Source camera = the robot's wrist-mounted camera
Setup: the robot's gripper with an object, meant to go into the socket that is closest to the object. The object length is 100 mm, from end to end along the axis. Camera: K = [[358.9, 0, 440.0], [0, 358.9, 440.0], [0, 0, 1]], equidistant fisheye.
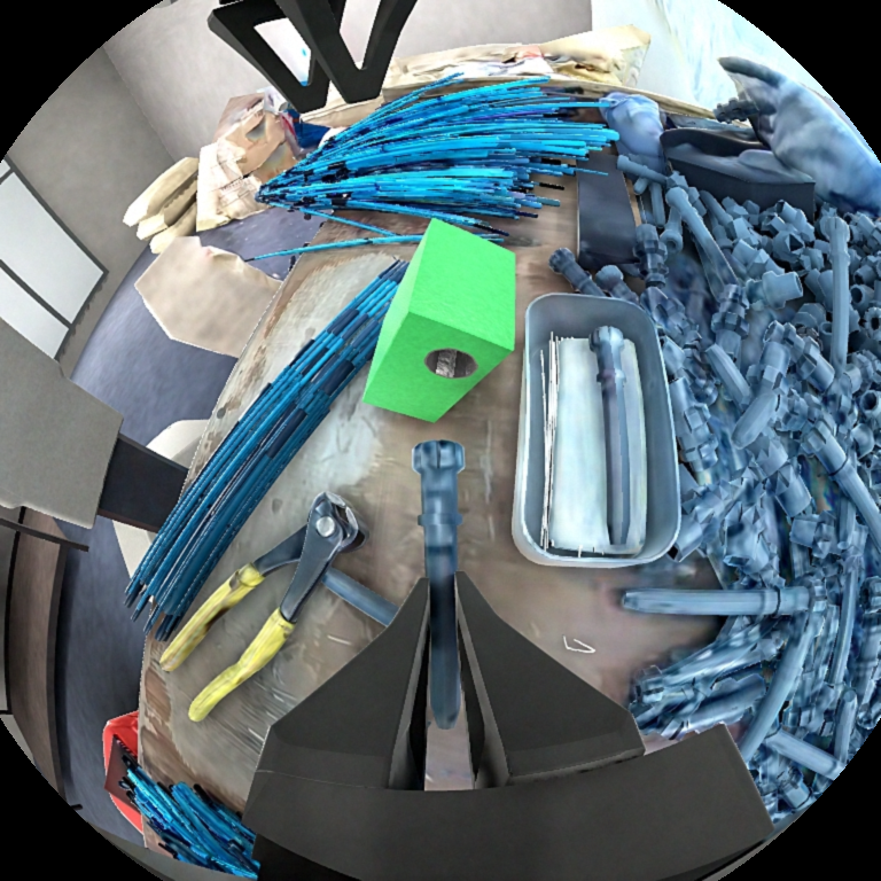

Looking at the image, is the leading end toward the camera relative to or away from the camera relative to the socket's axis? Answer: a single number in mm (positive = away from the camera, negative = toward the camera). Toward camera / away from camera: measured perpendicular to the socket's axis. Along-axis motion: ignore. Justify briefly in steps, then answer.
Leading end at (438, 445), socket at (450, 364)
Gap along the axis ≈ 31.0 mm
Pushed straight in, it lands at (448, 369)
Its miss has a component of 5.8 px away from the camera
Scale that way ≈ 1.45 px/mm
Offset = 5.8 / 1.45 = 4.0 mm
Answer: 4.0

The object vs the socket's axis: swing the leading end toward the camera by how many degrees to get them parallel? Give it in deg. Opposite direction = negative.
-5

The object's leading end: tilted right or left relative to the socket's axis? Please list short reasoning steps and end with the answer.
Leading end at (438, 445)
50 mm back along its center line: (442, 593)
If it were straight, that would be at (416, 593)
The difference has a component of 25.7 px right
At about 3.13 px/mm, that's 25.7 / 3.13 = 8.2 mm
Its back end leans asin(8.2 / 50) = 9° that way, so its leading end points left
Answer: Left
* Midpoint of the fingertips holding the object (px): (442, 588)
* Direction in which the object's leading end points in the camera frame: [-0.03, -0.96, 0.28]
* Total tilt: 11°
